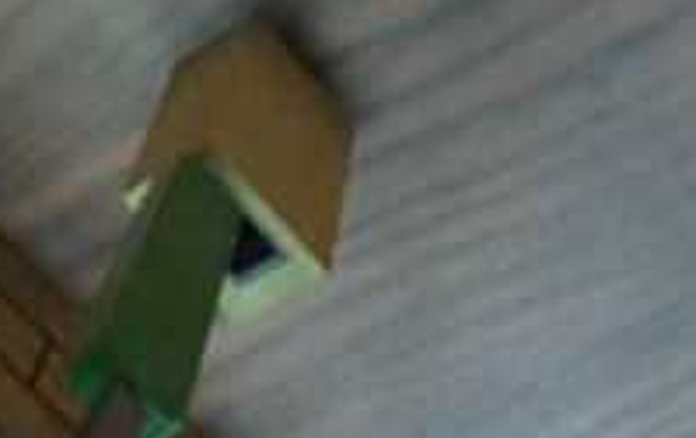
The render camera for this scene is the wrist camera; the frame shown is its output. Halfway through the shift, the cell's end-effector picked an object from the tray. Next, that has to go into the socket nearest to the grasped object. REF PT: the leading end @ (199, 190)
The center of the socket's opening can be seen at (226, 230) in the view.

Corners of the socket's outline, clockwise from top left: (172, 208), (216, 181), (279, 253), (236, 278)
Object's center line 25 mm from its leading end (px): (173, 261)
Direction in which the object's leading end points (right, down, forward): [0.19, -0.21, 0.96]
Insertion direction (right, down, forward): [0.24, -0.43, 0.87]
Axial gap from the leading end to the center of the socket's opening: 5 mm
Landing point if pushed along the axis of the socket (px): (206, 169)
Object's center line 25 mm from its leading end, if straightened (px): (162, 303)

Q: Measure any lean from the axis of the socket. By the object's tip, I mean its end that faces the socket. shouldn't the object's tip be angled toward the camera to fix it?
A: yes

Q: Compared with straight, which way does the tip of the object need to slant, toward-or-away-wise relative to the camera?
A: Toward the camera

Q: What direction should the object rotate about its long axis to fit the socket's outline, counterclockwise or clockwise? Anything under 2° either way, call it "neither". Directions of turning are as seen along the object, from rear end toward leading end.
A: Clockwise

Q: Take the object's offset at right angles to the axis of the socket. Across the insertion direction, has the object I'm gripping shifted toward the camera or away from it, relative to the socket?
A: It has shifted toward the camera.

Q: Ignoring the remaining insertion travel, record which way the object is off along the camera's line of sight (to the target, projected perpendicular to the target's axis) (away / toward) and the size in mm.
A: Toward, 9 mm
